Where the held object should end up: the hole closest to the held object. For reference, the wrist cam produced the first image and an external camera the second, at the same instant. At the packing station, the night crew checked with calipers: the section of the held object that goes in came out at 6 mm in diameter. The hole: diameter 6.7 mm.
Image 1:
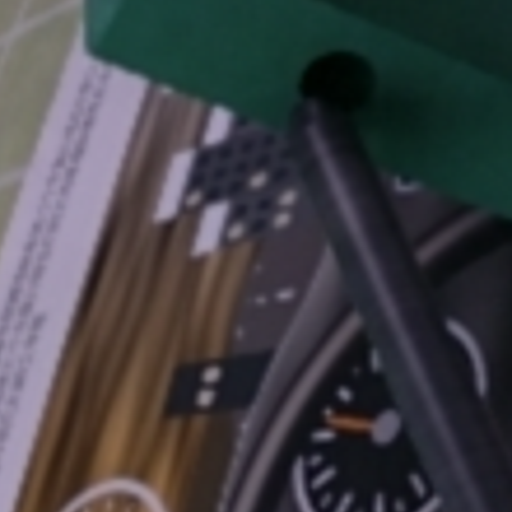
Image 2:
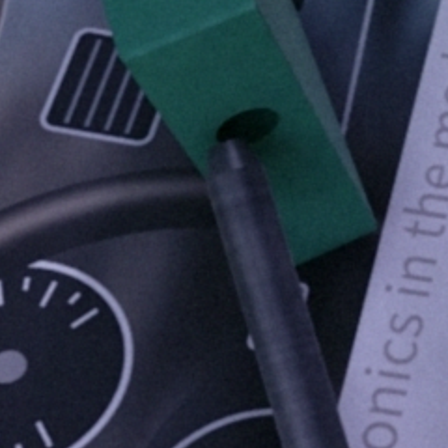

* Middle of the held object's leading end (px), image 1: [311, 112]
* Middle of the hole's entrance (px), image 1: [338, 83]
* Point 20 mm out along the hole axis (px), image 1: [378, 234]
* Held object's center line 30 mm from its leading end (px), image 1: [436, 394]
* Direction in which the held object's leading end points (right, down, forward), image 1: [-0.37, -0.67, 0.65]
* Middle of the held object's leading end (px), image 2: [226, 146]
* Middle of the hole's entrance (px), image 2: [247, 127]
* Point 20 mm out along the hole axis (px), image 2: [303, 287]
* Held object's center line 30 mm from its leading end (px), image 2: [308, 421]
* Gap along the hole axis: 2.1 mm
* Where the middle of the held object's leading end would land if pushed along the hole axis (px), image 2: [221, 130]
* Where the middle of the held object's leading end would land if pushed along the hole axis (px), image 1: [308, 98]
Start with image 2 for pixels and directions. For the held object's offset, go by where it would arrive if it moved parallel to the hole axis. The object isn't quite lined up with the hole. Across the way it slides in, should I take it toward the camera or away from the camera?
away
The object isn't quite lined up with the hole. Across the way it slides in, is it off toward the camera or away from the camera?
toward
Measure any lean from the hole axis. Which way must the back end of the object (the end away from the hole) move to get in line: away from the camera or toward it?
Toward it
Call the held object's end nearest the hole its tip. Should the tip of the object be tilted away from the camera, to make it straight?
Yes
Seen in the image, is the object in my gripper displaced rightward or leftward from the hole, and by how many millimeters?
Leftward, 2.6 mm
